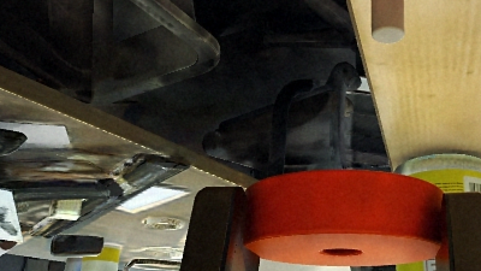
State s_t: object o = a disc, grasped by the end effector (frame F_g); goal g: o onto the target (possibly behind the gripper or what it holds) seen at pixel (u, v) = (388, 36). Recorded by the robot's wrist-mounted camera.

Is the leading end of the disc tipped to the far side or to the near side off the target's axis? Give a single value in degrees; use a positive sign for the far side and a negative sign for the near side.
0
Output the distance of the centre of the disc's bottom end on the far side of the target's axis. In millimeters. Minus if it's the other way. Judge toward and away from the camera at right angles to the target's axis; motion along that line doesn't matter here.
-2.3
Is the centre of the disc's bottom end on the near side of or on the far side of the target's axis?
near side
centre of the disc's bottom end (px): (344, 197)
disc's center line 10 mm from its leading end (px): (344, 251)
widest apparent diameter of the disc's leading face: 202 px
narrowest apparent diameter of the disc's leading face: 50 px
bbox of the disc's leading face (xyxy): [243, 168, 445, 218]
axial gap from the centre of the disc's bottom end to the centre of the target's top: 34.0 mm
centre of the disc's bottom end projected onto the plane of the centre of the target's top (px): (345, 31)
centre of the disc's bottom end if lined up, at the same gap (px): (391, 199)
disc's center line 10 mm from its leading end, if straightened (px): (344, 251)
